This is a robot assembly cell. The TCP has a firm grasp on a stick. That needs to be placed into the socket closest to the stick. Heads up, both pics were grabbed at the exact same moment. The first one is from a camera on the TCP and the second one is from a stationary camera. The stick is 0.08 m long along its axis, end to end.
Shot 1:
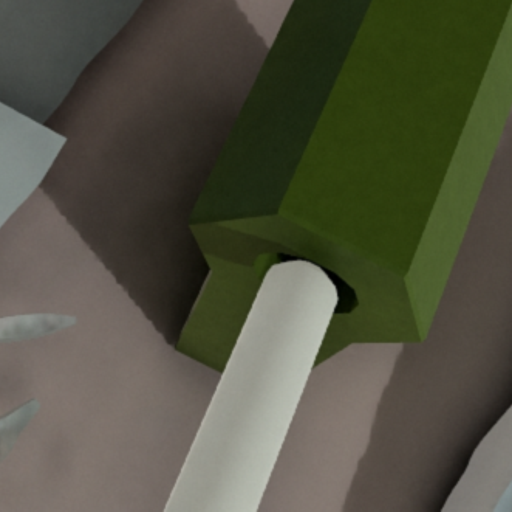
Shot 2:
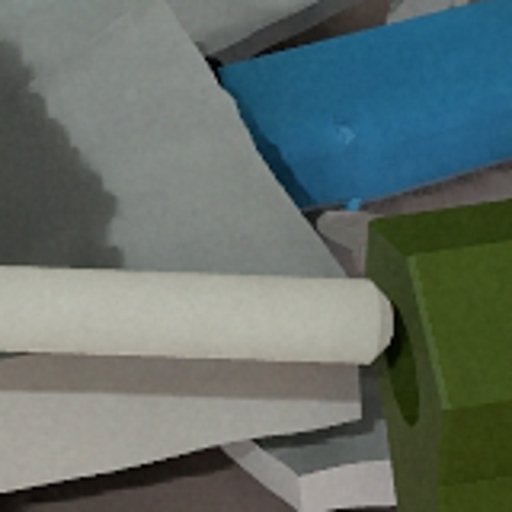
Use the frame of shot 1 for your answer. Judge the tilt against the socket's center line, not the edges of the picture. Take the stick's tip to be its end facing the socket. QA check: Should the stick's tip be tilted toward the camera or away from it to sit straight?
The tip should be tilted 10° toward the camera.
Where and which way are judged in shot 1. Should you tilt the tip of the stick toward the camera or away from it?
toward
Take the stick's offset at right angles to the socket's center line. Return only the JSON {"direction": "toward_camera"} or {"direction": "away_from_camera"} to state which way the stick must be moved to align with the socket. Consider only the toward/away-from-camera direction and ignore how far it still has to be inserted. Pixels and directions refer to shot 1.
{"direction": "away_from_camera"}
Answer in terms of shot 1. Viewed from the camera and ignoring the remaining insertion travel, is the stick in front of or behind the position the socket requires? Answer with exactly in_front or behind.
in_front
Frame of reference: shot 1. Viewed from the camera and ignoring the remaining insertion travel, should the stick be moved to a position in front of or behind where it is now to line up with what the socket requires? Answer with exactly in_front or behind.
behind
